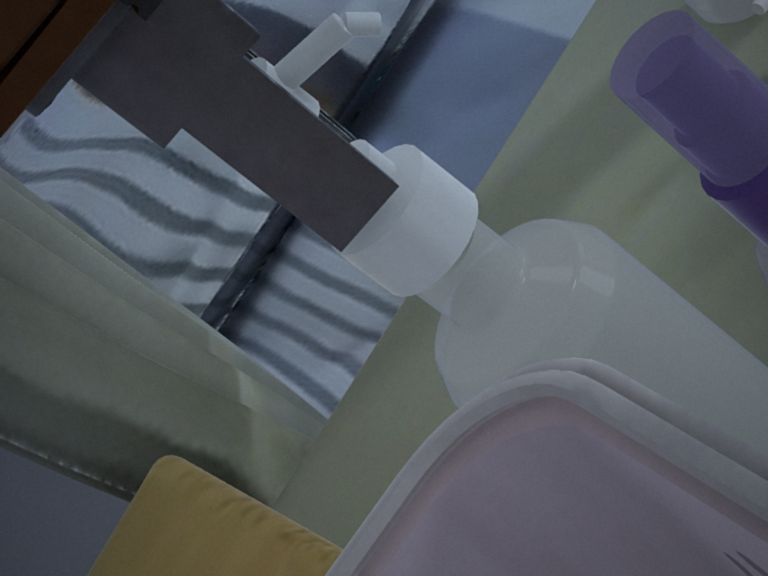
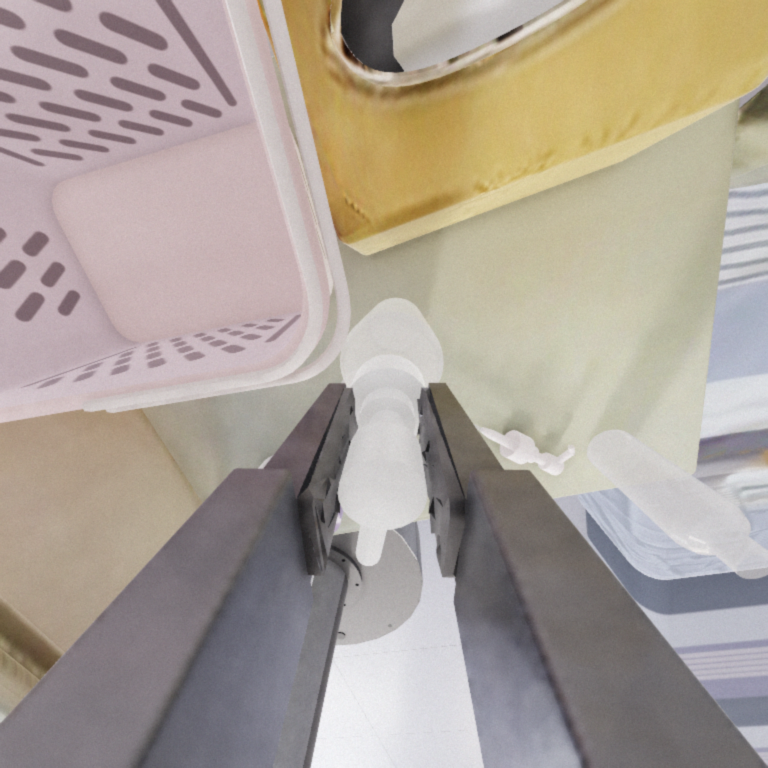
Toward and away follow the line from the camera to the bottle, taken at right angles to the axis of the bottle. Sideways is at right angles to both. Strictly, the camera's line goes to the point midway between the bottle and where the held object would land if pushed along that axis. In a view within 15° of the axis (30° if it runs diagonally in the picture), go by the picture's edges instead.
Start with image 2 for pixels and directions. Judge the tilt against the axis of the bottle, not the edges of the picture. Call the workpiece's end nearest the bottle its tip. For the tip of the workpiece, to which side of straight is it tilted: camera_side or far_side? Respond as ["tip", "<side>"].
["tip", "camera_side"]
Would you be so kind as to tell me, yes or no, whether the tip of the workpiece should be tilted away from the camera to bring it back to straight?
Yes
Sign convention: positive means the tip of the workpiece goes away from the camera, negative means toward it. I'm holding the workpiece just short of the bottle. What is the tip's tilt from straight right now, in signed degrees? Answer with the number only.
-2.0
